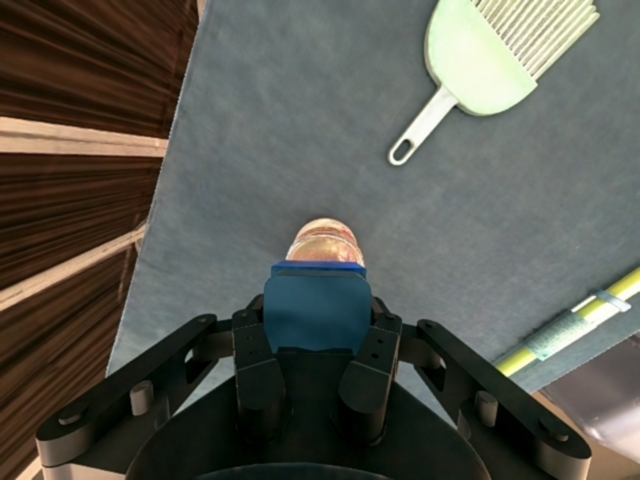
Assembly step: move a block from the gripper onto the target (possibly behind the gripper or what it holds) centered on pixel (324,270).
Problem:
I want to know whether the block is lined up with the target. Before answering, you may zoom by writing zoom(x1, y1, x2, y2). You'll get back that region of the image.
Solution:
zoom(190, 160, 440, 410)
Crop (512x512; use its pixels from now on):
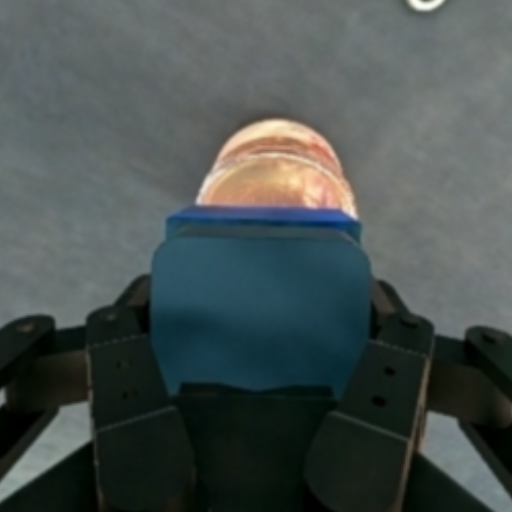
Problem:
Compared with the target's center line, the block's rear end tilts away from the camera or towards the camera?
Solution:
towards
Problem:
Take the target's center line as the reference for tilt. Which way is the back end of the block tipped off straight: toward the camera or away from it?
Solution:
The back end is tipped toward the camera.
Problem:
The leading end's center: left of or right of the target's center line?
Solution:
left
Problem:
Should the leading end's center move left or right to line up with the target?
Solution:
right
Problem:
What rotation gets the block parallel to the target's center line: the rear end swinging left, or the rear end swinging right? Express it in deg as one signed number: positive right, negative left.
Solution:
0
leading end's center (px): x=263, y=282
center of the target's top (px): x=275, y=227
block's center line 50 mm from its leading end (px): x=259, y=335
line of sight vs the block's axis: 17 deg
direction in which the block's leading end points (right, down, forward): [0.02, 0.00, 1.00]
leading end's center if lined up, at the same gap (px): x=273, y=280
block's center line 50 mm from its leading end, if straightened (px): x=256, y=394
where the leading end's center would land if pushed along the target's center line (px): x=267, y=229
